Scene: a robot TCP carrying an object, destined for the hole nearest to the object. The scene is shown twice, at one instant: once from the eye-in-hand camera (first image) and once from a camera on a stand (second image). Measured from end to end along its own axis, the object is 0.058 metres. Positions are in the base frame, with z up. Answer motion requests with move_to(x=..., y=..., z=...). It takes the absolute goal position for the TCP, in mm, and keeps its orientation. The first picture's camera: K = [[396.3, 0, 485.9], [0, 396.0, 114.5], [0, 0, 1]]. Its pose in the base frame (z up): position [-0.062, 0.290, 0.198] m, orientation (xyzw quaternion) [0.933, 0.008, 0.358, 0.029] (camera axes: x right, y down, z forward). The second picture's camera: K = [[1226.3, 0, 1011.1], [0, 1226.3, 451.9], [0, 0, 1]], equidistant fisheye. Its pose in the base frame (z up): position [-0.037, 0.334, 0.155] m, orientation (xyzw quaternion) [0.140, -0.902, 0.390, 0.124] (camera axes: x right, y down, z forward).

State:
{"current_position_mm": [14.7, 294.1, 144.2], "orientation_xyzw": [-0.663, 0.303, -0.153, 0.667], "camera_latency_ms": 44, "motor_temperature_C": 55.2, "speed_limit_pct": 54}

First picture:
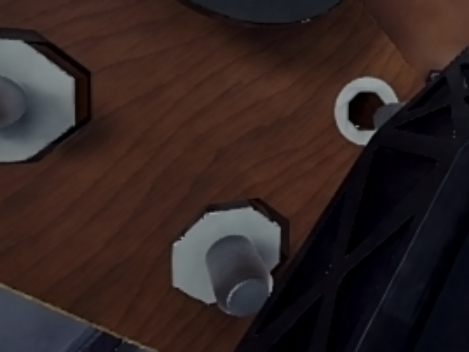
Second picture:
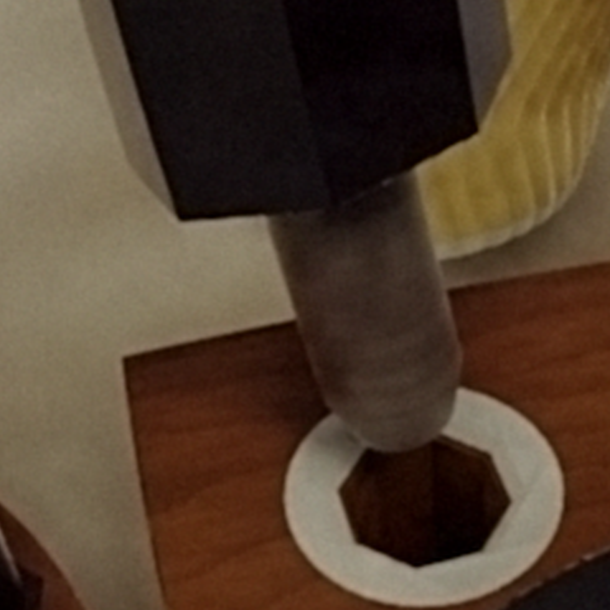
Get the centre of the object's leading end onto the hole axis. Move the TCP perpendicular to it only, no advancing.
move_to(x=12.1, y=296.2, z=144.2)
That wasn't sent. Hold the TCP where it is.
move_to(x=14.7, y=294.1, z=144.2)
